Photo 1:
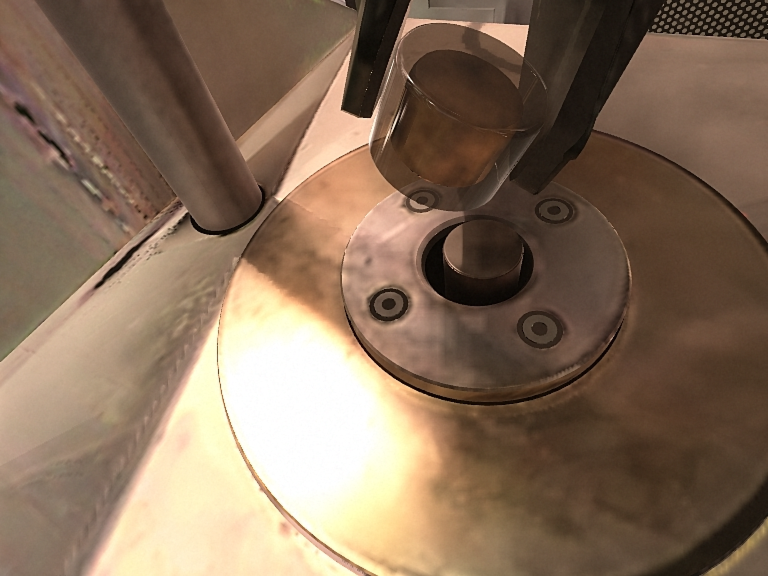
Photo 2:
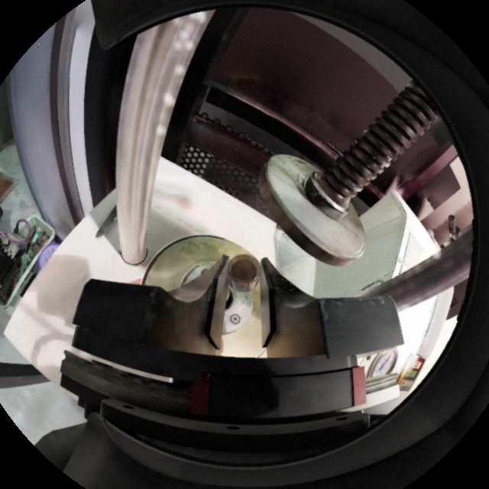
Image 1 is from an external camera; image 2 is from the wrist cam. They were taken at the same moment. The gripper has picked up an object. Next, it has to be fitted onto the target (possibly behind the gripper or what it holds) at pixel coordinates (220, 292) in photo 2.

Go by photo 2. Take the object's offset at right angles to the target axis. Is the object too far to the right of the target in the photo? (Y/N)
Y

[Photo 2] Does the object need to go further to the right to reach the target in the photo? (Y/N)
N

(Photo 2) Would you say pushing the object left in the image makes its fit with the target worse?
No

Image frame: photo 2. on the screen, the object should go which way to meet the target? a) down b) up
a

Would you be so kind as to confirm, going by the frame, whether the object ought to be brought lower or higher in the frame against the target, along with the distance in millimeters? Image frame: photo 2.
Lower, 4 mm

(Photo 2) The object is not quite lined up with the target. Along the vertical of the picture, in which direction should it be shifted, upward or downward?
Downward

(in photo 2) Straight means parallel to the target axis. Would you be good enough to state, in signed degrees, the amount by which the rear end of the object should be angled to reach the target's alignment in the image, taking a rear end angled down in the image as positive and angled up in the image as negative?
+2°

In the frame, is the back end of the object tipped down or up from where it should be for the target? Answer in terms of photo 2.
up

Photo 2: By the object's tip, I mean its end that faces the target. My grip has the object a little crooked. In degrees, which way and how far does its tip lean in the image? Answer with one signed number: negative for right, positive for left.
-25°

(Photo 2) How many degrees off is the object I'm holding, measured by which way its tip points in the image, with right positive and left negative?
25°

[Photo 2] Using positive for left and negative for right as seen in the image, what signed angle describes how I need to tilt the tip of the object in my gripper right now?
25°
